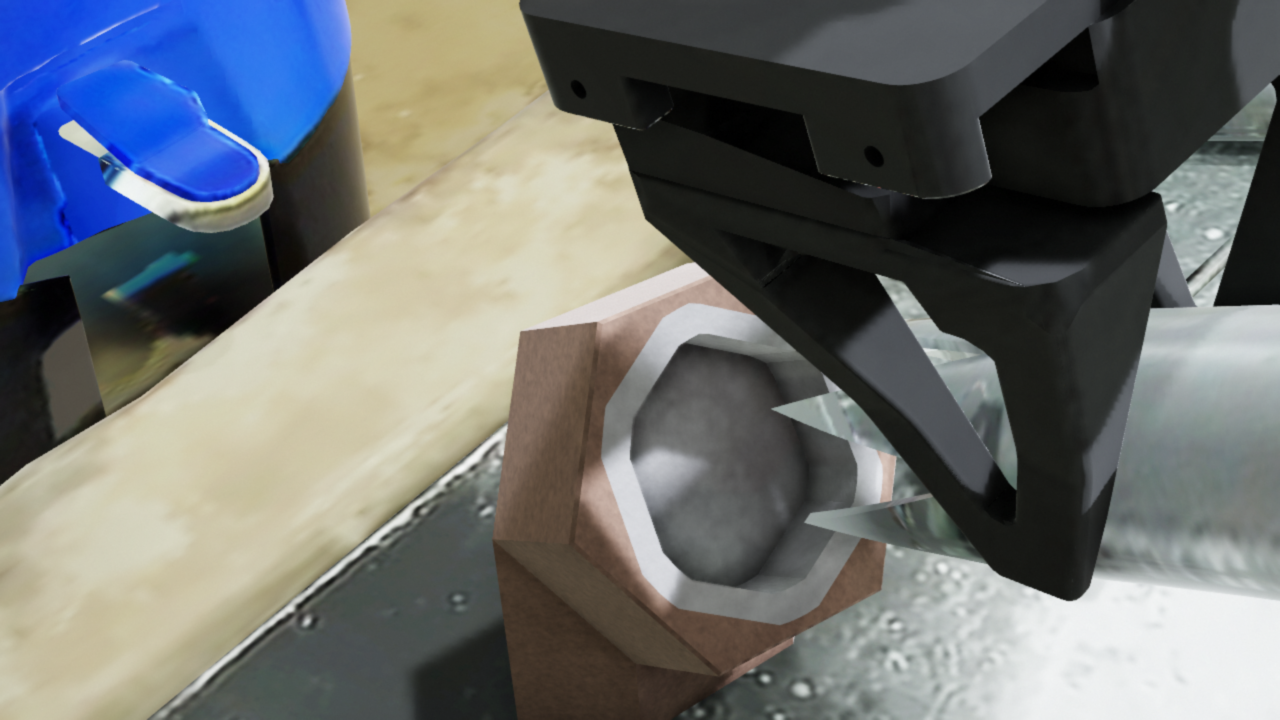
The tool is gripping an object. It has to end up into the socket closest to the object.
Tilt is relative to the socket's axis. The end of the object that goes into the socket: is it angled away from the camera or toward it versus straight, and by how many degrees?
Toward the camera, 3°
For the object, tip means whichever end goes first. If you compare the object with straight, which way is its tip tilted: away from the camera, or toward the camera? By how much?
Toward the camera, 3 degrees
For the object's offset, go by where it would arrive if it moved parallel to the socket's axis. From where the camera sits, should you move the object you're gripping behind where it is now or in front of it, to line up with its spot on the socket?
In front
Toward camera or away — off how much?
18.4 mm away from the camera.
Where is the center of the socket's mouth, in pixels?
(746, 460)
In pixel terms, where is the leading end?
(863, 431)
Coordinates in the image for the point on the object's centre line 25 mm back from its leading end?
(969, 435)
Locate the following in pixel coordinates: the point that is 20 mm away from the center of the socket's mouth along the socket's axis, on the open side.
(819, 460)
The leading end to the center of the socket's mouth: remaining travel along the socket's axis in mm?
6.3 mm
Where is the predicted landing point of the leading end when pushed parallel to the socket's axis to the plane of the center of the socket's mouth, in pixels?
(840, 431)
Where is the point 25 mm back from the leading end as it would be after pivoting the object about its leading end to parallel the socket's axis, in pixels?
(962, 428)
